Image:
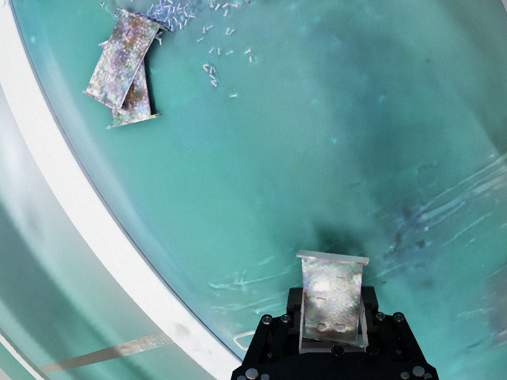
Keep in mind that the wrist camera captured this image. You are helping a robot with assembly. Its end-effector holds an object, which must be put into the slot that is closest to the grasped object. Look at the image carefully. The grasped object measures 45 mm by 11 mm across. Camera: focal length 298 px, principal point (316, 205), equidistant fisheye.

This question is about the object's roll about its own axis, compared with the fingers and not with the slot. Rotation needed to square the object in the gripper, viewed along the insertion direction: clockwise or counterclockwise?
Counterclockwise

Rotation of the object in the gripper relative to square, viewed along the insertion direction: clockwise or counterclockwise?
Clockwise

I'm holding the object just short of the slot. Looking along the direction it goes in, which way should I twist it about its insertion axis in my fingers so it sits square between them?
Counterclockwise

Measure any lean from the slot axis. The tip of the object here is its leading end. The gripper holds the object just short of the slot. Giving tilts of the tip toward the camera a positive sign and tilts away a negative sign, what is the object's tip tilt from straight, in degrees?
+3.7°

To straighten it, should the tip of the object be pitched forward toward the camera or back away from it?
The tip should be pitched back away from the camera.

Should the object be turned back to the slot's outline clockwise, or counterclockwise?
counterclockwise

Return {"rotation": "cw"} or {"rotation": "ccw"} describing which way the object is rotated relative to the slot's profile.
{"rotation": "cw"}
